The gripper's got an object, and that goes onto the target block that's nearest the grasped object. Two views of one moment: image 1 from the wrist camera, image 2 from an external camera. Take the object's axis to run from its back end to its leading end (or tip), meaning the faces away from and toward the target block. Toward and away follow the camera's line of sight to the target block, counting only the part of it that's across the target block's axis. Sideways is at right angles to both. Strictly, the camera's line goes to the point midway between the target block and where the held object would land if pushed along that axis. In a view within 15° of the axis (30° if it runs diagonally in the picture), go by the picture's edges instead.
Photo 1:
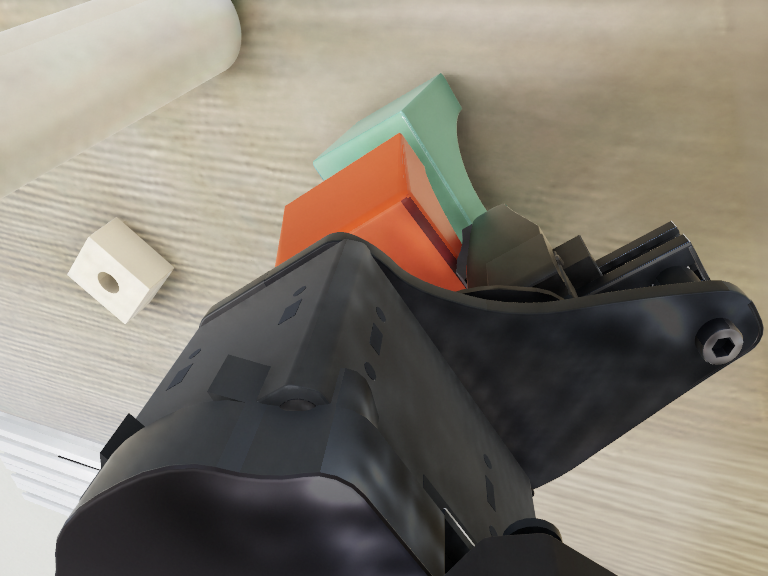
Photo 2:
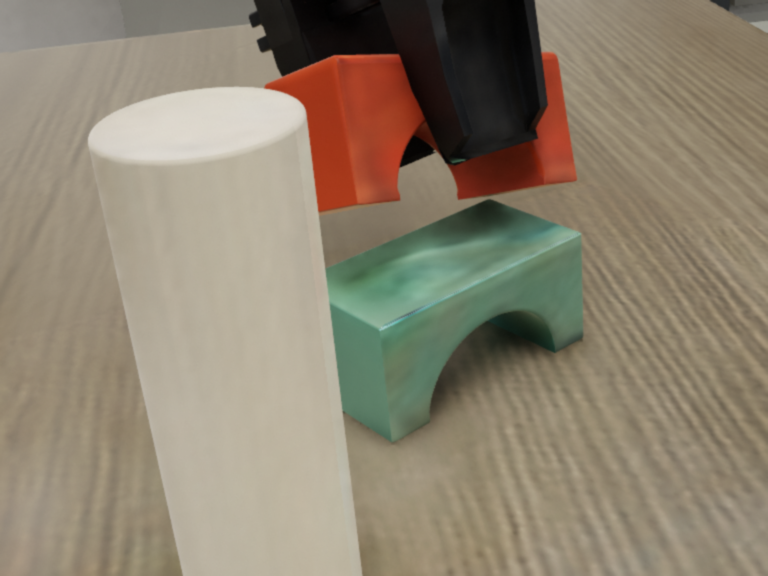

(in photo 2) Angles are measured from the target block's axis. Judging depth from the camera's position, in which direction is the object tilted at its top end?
Away from the camera's position
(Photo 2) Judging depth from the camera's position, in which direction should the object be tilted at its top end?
Toward the camera's position
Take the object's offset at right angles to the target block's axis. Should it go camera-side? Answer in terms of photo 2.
Yes.
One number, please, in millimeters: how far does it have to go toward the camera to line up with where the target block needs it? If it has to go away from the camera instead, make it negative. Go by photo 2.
+3 mm
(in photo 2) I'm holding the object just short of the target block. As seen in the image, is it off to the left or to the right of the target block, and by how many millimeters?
To the left, 1 mm
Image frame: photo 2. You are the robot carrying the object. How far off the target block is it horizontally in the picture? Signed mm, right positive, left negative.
-1 mm
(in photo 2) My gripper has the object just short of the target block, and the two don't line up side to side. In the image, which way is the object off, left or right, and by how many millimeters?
Left, 1 mm
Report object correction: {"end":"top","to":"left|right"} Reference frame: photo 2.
{"end":"top","to":"right"}
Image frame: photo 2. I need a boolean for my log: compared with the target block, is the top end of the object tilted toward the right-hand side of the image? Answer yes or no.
no
